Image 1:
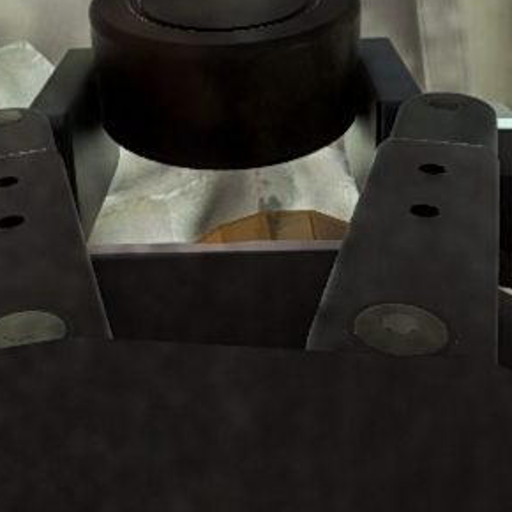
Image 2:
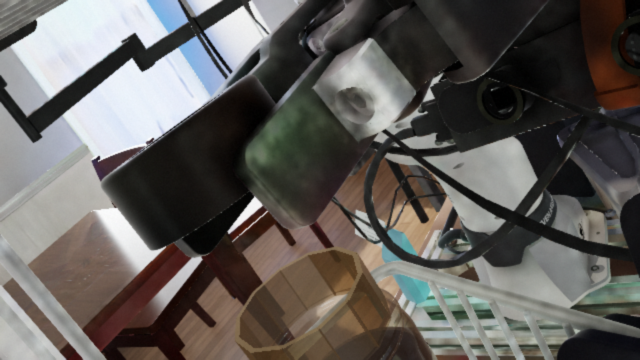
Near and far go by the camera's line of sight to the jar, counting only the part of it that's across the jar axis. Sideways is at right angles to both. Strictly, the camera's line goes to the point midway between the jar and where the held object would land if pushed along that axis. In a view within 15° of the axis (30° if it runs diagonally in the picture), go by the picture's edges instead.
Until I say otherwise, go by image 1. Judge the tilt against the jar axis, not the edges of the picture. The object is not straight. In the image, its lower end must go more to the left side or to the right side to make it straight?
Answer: right

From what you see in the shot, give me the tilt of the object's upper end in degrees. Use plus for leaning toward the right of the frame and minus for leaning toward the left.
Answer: 10°

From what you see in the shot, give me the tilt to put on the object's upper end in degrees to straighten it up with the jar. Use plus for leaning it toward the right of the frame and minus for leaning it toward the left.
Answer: -10°

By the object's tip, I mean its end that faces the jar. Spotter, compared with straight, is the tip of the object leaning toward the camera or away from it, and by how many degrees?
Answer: Away from the camera, 4°

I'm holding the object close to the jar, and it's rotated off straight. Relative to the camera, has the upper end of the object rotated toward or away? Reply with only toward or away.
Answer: toward
